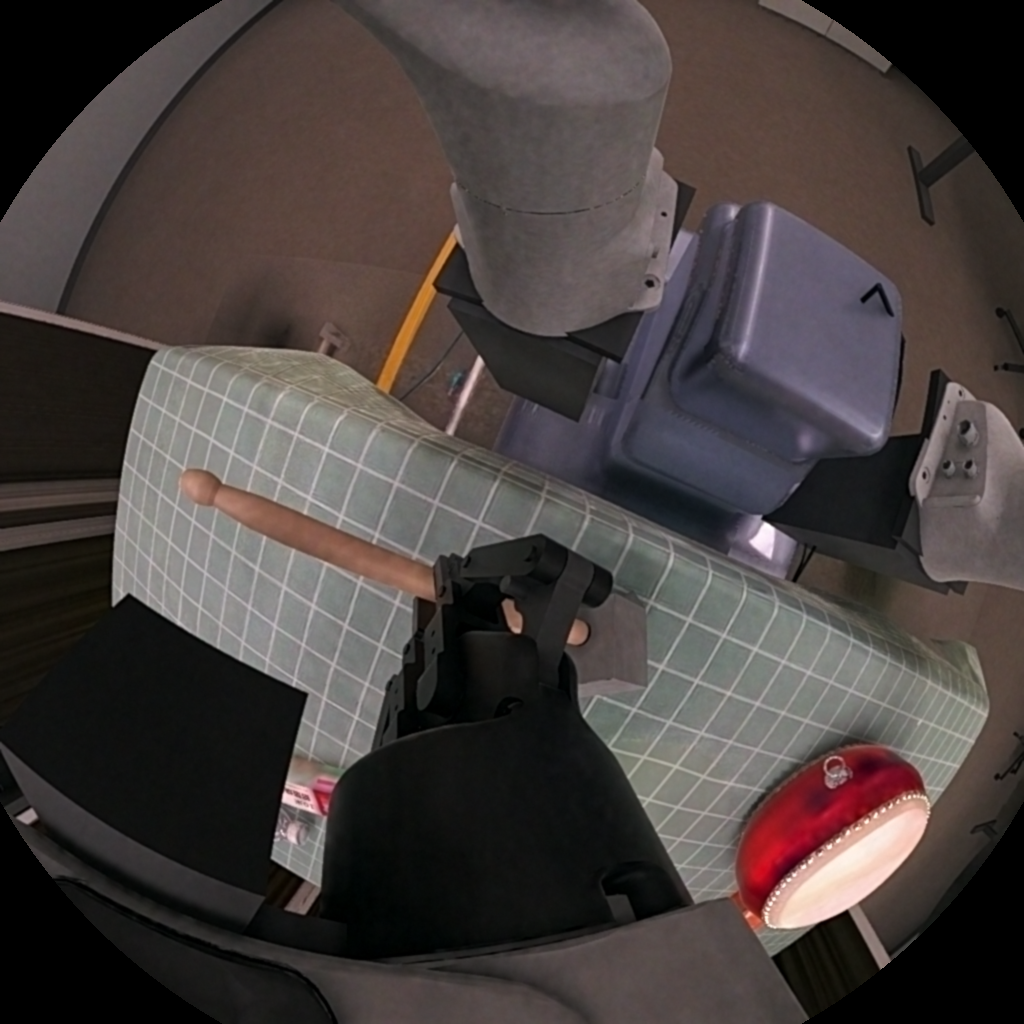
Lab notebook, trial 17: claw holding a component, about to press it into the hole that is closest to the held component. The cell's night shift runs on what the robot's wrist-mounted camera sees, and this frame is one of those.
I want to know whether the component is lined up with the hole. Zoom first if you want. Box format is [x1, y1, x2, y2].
[530, 590, 630, 690]
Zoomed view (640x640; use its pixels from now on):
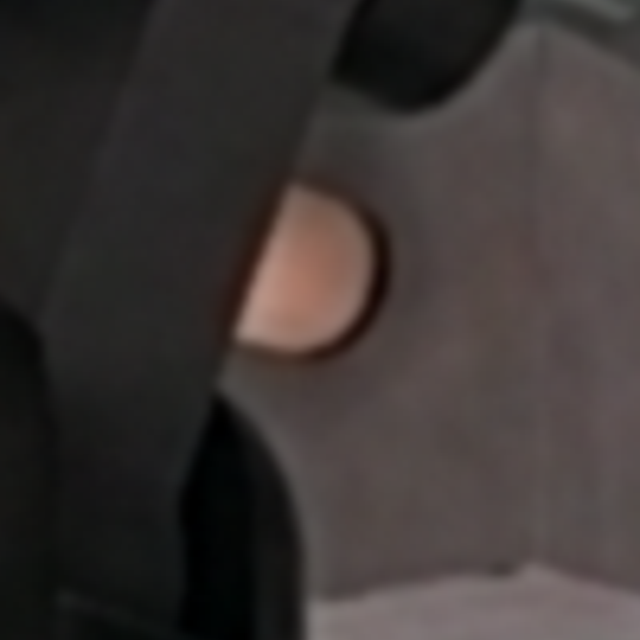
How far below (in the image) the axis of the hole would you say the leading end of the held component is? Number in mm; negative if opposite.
0.0
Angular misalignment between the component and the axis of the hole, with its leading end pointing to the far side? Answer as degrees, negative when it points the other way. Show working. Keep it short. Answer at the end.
If it were straight, the component would be seen about 45° from end-on
It's seen about 43° from end-on
Its rear end leans 45 - 43 = 2° to the near side, so its leading end points to the far side
Answer: 2
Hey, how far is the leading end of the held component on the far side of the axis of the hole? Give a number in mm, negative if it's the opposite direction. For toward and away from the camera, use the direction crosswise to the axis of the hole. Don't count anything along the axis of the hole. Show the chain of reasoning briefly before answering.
Leading end at [326, 279], hole at [328, 279]
Gap along the axis ≈ 2.1 mm
Pushed straight in, it lands at [339, 284]
Its miss has a component of 12.6 px to the near side
Scale that way ≈ 6.97 px/mm
Offset = 12.6 / 6.97 = 1.8 mm
Answer: -1.8
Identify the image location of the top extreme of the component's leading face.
[351, 212]
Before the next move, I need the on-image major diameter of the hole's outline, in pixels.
166 px
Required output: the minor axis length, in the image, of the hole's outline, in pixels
117 px
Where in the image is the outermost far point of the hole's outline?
[274, 258]
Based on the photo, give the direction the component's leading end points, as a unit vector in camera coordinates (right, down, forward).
[0.76, 0.39, 0.52]
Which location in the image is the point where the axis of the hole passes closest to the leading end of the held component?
[314, 274]
